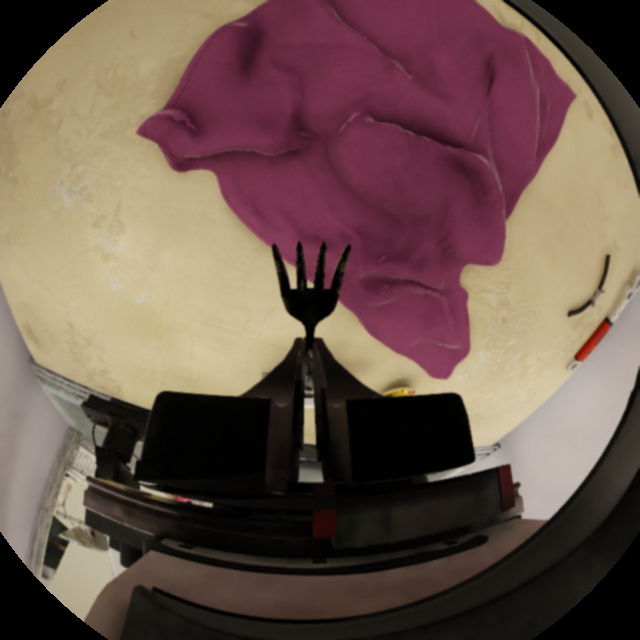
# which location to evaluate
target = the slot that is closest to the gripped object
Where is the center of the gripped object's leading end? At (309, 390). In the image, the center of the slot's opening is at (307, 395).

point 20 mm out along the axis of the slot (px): (307, 392)
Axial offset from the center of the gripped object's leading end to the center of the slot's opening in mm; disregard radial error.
Can't tell exactly when looking along the axis: probably 0 to 9 mm. A side view would settle it.
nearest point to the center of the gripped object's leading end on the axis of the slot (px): (307, 395)
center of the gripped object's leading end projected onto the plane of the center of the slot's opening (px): (309, 390)
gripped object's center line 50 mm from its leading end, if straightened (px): (310, 381)
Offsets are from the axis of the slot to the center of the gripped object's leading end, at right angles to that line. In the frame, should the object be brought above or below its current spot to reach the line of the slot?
Below
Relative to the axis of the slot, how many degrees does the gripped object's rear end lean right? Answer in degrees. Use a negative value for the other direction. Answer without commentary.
0
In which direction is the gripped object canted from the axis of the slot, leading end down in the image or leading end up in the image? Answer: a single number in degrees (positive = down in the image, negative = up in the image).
+4
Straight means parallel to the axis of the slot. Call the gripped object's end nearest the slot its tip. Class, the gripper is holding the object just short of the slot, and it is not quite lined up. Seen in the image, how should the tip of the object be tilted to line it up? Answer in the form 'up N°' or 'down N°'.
up 4°
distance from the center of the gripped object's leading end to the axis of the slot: 5.1 mm
